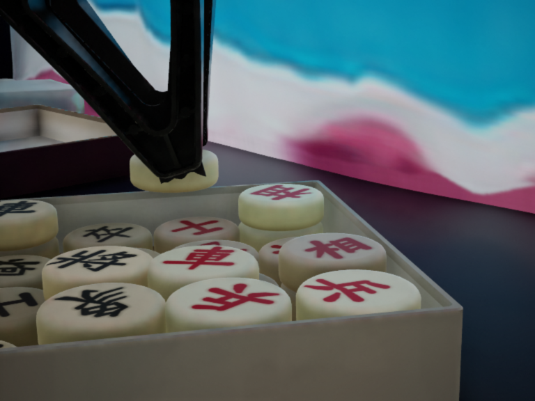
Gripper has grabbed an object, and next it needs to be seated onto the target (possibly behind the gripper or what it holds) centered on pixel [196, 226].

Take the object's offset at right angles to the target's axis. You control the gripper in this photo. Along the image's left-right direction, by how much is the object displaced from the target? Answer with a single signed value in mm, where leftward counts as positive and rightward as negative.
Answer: +6.1 mm

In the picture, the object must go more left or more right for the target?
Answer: More right

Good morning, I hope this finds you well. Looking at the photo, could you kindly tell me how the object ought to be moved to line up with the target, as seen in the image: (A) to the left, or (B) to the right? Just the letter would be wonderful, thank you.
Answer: B
